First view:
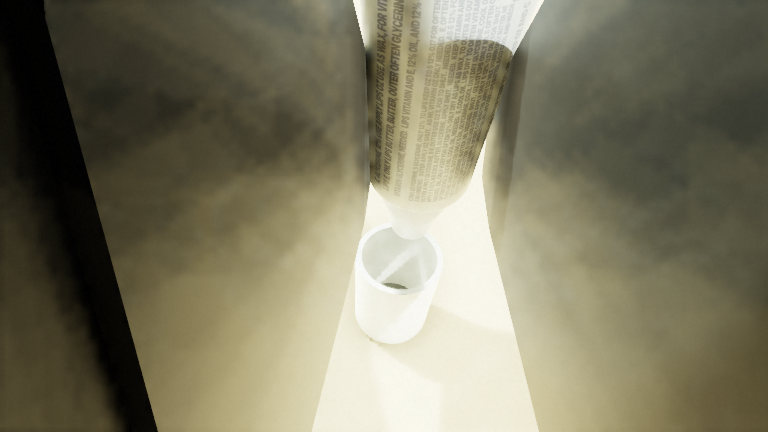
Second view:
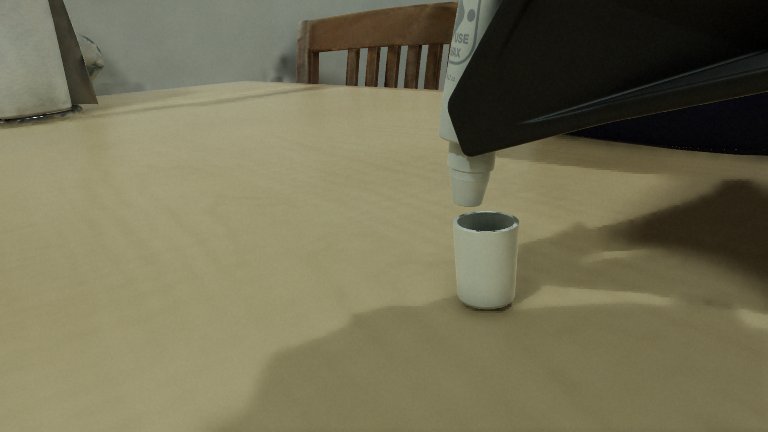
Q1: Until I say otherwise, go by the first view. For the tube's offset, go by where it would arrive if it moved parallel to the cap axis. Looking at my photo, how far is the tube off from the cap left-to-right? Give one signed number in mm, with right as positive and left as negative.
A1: +0.7 mm
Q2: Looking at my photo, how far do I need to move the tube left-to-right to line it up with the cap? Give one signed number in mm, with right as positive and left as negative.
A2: -0.7 mm
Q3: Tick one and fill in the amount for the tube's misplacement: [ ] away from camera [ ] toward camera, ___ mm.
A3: Away from camera, 4.5 mm
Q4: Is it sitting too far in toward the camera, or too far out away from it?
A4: Too far out away from it
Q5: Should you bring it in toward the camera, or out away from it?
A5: In toward the camera
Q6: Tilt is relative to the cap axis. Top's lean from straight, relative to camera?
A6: 7° toward the camera.
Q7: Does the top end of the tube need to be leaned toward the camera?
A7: No
